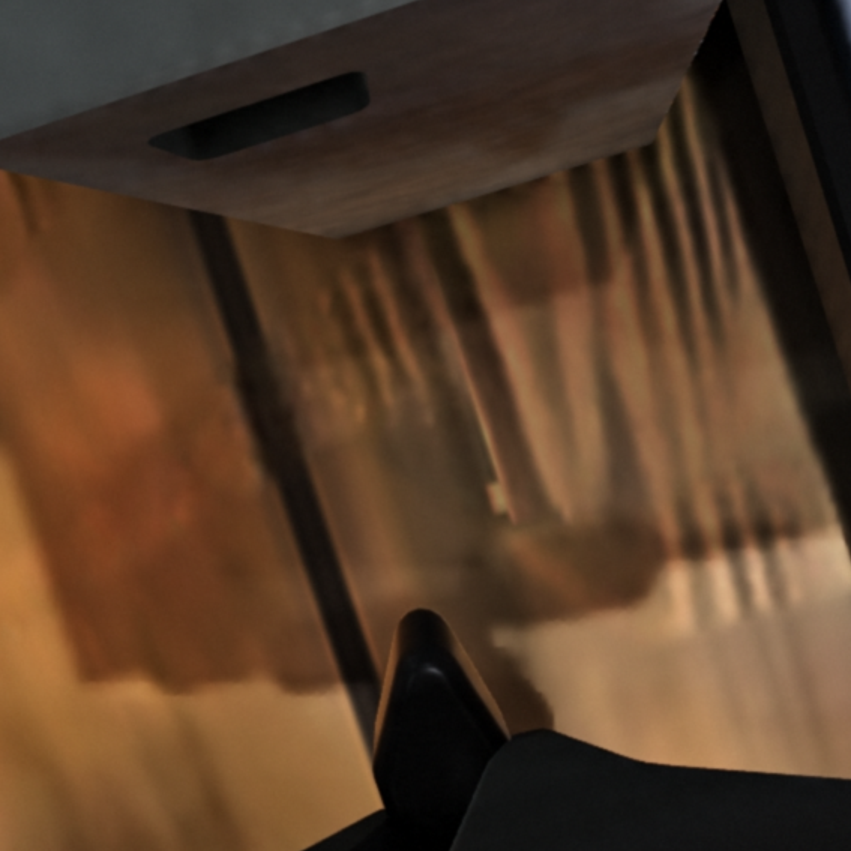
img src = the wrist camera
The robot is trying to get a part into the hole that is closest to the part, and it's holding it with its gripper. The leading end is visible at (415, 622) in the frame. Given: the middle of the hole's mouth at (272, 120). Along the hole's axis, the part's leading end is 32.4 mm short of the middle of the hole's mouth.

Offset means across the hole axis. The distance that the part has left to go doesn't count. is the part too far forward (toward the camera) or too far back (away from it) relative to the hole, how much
too far forward, 4 mm
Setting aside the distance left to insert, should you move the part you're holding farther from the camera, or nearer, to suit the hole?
Farther
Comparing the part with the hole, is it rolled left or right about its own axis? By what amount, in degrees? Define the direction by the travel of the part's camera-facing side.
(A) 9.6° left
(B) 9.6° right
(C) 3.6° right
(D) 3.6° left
C
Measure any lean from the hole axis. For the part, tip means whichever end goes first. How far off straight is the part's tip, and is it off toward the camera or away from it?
7.6°, toward the camera
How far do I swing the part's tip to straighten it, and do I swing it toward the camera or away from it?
7.6°, away from the camera
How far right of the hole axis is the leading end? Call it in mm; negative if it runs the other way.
-1
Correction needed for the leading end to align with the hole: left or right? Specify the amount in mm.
right, 1 mm
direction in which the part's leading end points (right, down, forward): [-0.20, -0.95, -0.25]
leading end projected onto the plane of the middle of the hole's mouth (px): (259, 106)
